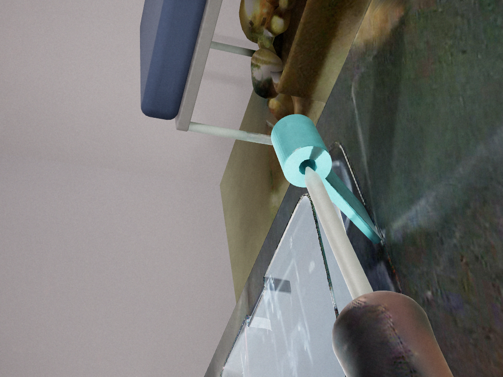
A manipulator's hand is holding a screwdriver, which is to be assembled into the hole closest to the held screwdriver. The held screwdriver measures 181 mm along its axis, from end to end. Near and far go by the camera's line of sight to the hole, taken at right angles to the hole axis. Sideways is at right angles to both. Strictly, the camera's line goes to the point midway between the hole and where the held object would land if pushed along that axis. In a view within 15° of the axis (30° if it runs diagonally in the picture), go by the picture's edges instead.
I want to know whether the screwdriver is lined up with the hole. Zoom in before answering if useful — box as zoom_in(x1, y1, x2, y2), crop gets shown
zoom_in(260, 130, 360, 230)
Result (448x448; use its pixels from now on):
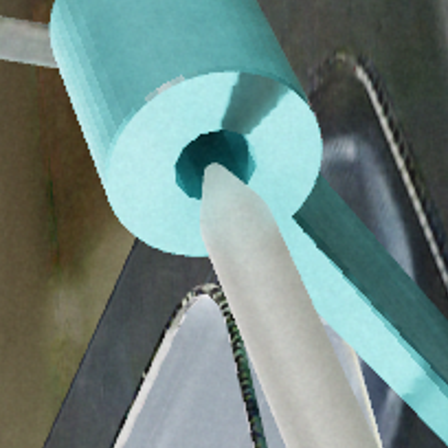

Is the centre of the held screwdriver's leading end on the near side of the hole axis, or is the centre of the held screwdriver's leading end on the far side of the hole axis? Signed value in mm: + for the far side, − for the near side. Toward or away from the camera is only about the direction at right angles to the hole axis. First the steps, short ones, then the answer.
Leading end at (214, 171), hole at (215, 166)
Gap along the axis ≈ 1.0 mm
Pushed straight in, it lands at (211, 164)
Its miss has a component of 2.8 px to the near side
Scale that way ≈ 10.26 px/mm
Offset = 2.8 / 10.26 = 0.3 mm
Final answer: -0.3

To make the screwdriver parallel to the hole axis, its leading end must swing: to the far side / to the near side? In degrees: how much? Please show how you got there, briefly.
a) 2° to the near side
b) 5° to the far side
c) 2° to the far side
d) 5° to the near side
If it were straight, the screwdriver would be seen about 36° from end-on
It's seen about 31° from end-on
Its rear end leans 36 - 31 = 5° to the near side, so its leading end points to the far side
Final answer: d

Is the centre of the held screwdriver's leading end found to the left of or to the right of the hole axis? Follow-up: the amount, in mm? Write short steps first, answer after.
Leading end at (214, 171), hole at (215, 166)
Gap along the axis ≈ 1.0 mm
Pushed straight in, it lands at (211, 164)
Its miss has a component of 3.5 px left
Scale that way ≈ 12.79 px/mm
Offset = 3.5 / 12.79 = 0.3 mm
Final answer: 0.3 mm left

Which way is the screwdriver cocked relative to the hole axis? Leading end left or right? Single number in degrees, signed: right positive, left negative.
1

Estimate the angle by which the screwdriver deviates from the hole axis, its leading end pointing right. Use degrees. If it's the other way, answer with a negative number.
1
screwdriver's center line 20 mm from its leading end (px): (269, 305)
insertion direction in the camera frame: [-0.16, -0.57, 0.81]
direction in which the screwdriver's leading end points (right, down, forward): [-0.12, -0.51, 0.85]
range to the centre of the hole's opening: 20.9 cm
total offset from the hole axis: 0.4 mm
